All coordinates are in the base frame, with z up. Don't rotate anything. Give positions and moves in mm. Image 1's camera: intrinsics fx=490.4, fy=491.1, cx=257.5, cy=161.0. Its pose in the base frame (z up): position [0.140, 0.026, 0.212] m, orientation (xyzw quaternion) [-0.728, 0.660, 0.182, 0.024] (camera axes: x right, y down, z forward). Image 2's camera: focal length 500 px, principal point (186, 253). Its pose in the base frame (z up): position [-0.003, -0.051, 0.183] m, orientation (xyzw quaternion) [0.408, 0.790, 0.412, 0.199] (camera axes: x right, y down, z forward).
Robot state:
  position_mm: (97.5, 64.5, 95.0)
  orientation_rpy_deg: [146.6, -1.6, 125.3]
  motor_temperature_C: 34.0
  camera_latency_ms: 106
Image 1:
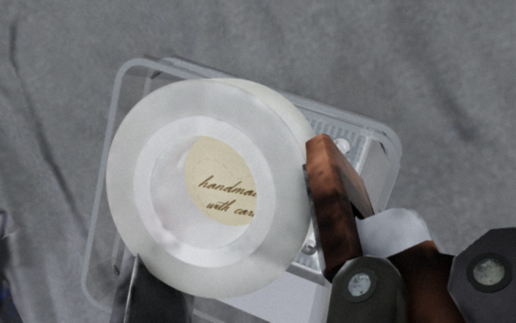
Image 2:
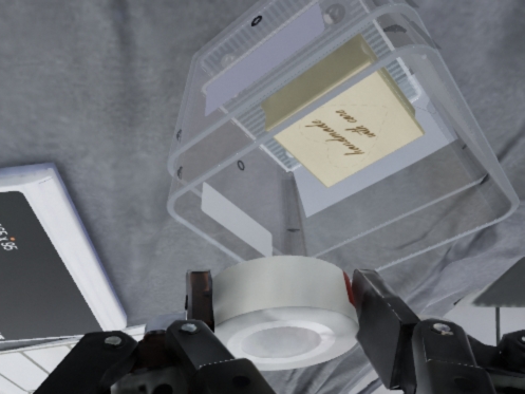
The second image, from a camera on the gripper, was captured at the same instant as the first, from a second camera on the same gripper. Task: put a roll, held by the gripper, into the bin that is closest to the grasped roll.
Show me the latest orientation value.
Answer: [146.6, -1.6, 125.3]
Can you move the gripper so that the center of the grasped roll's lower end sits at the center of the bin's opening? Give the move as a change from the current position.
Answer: (-28.1, 13.3, -27.8)
